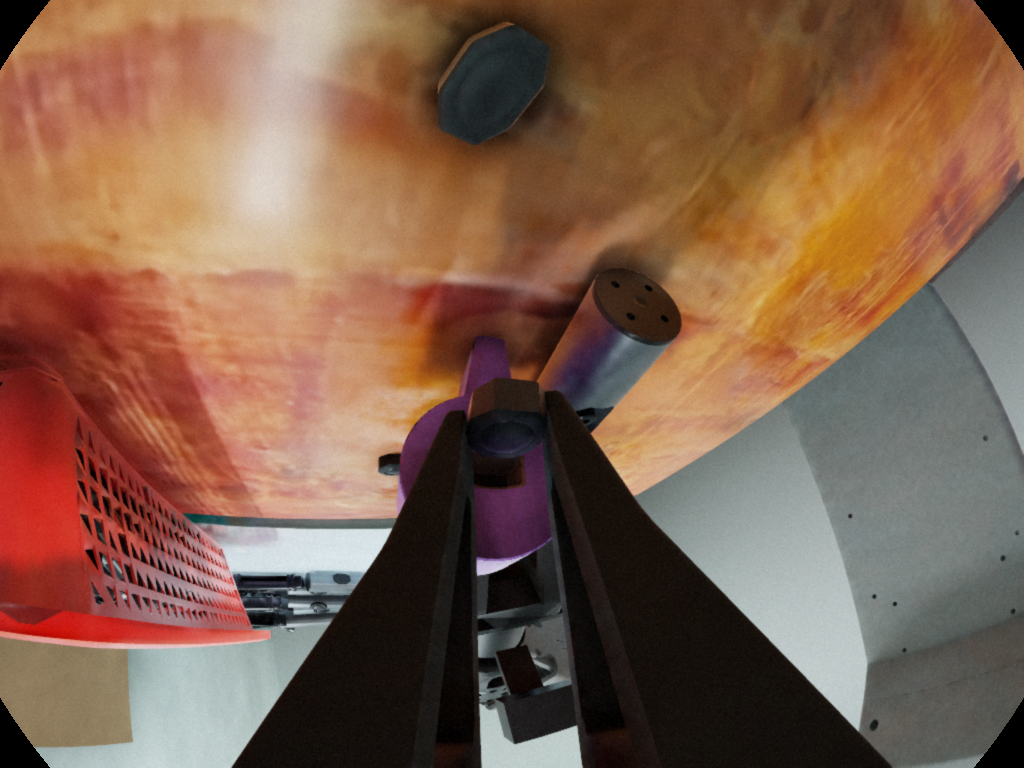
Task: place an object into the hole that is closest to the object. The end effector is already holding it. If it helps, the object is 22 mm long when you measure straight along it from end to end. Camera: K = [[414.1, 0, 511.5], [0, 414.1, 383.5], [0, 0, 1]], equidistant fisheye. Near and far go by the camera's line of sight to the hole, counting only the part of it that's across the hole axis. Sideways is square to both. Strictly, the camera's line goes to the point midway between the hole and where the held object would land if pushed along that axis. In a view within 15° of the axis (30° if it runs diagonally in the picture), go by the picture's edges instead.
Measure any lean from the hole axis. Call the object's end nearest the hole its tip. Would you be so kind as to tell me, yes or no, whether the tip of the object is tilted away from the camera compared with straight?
Yes
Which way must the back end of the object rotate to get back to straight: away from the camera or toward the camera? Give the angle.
Away from the camera, 6°
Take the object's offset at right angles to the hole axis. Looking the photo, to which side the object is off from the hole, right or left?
Left
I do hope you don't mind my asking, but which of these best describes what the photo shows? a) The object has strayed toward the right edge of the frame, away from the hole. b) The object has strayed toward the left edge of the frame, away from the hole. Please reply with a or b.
b
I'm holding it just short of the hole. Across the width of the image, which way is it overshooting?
To the left.
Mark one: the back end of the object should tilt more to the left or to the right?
right
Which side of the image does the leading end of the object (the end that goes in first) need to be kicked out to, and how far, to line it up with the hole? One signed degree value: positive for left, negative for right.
2°
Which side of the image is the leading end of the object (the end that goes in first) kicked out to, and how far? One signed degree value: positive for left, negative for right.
-2°
